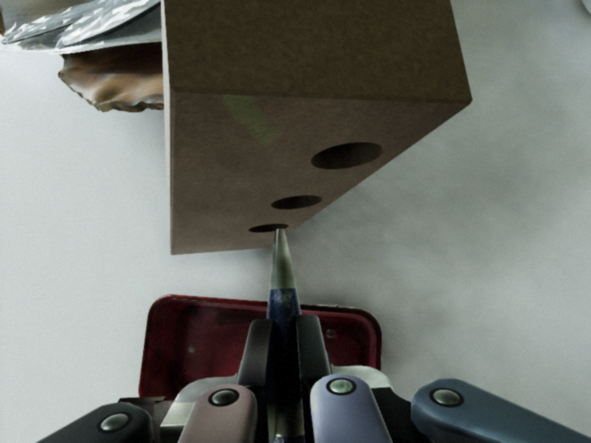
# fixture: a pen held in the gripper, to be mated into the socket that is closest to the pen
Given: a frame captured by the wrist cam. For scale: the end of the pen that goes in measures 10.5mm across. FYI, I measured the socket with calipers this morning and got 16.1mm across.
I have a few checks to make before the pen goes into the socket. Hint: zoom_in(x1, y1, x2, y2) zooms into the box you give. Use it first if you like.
zoom_in(180, 90, 410, 320)
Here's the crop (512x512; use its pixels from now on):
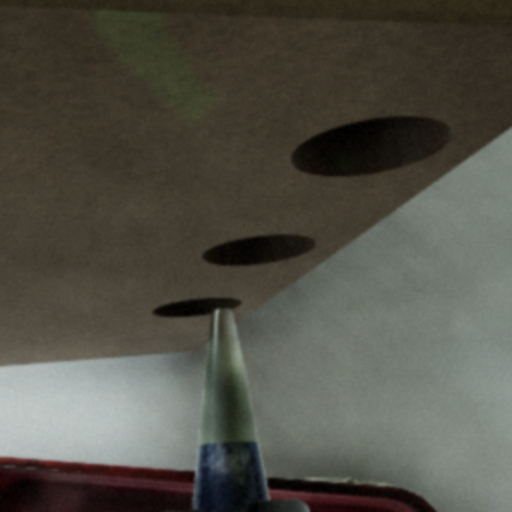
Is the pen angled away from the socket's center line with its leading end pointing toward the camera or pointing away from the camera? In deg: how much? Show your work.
If it were straight, the pen would be seen about 80° from end-on
It's seen about 78° from end-on
Its rear end leans 80 - 78 = 2° toward the camera, so its leading end points away from the camera
=> away, 2°
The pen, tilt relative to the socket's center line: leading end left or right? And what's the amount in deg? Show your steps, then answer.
Leading end at (222, 309)
20 mm back along its center line: (228, 451)
If it were straight, that would be at (238, 451)
The difference has a component of 9.2 px left
At about 7.26 px/mm, that's 9.2 / 7.26 = 1.3 mm
Its rear end leans asin(1.3 / 20) = 4° that way, so its leading end points right
=> right, 4°
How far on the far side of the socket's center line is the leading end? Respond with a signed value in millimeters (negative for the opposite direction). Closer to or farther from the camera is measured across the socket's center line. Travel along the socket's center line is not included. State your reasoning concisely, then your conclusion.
Leading end at (222, 309), socket at (259, 251)
Gap along the axis ≈ 6.8 mm
Pushed straight in, it lands at (216, 263)
Its miss has a component of 7.4 px away from the camera
Scale that way ≈ 1.66 px/mm
Offset = 7.4 / 1.66 = 4.5 mm
=> 4.5
